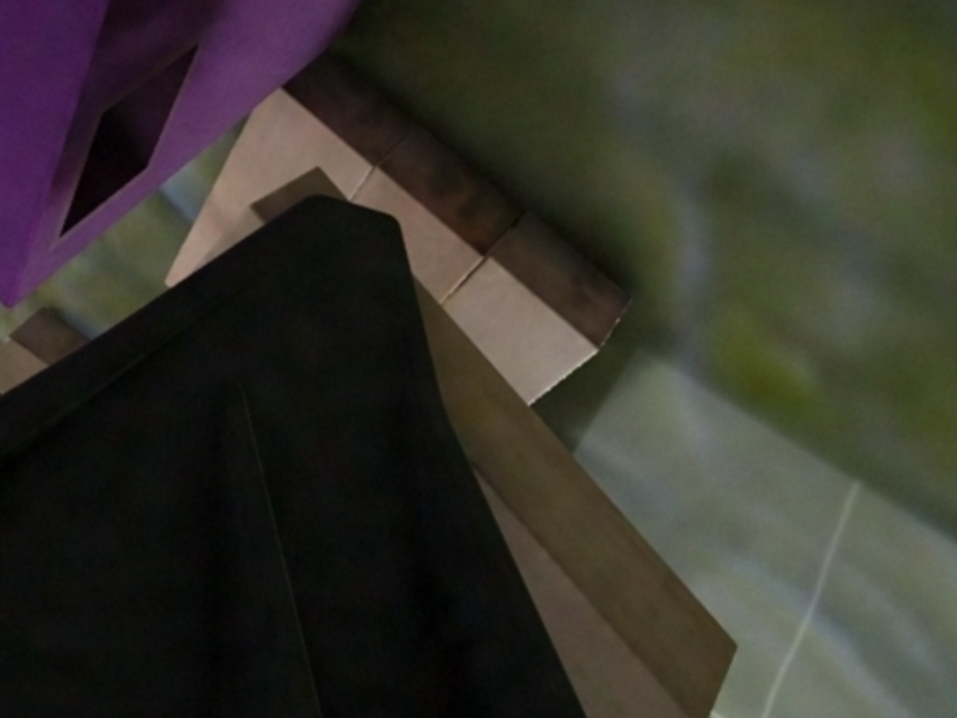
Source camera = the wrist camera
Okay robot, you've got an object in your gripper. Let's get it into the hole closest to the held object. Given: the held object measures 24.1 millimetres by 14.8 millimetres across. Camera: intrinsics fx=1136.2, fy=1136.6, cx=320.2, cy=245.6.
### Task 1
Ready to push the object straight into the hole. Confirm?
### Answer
No. Swing the object's tail end 8° up in the image, pivoting on its leading end. Roll it 12° counterclockwise, as seen from its tail end. Then guide it straight in.
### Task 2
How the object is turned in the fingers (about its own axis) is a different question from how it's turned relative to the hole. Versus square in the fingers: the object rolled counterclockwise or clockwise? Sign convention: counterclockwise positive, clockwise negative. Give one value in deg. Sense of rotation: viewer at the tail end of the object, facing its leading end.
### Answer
-6
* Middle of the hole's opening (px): [126, 143]
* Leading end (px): [235, 240]
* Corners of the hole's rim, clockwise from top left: [102, 113], [200, 41], [146, 168], [58, 239]
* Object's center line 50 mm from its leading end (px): [504, 554]
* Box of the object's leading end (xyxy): [153, 163, 319, 314]
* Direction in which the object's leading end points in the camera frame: [-0.65, -0.75, 0.10]
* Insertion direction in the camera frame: [-0.75, -0.65, 0.08]
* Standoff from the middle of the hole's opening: 18.2 mm
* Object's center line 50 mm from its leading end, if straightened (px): [545, 511]
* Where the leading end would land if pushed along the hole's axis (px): [126, 145]
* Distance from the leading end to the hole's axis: 0.2 mm
